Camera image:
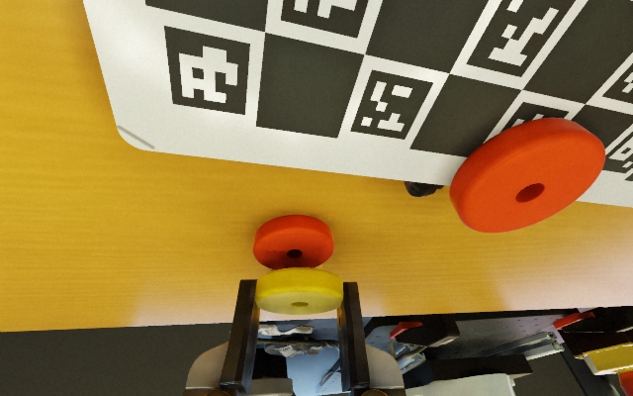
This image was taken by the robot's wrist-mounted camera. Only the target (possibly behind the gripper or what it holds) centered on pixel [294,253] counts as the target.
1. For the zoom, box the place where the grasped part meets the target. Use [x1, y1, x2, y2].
[210, 170, 390, 350]
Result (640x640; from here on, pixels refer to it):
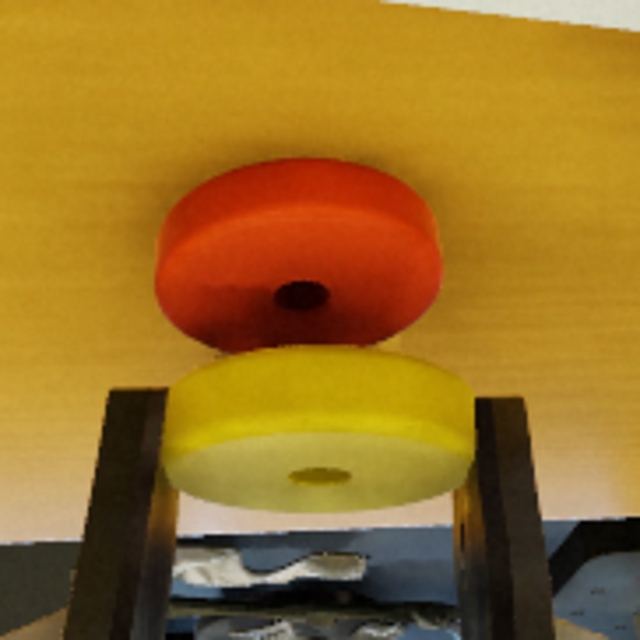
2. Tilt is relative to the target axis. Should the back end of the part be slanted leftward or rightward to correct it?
It should be slanted rightward.
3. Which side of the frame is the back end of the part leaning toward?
Left
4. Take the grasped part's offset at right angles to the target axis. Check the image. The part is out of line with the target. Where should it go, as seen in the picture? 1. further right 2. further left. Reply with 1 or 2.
2
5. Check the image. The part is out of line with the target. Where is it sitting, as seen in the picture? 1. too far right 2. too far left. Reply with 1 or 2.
1
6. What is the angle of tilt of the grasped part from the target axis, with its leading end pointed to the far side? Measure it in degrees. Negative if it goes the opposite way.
-6
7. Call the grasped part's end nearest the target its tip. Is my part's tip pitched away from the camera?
No.
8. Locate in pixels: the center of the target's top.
x=301, y=296
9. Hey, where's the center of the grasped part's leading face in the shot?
x=320, y=399
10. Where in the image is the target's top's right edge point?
x=444, y=287
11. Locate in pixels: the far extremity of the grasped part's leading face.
x=323, y=445
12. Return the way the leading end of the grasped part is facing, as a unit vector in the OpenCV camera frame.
[-0.02, -0.82, 0.58]
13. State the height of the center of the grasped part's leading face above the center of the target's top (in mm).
14.3 mm
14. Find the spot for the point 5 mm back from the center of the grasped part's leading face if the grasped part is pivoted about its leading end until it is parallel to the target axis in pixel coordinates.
x=322, y=439
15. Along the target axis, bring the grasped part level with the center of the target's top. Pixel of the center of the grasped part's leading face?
x=314, y=296
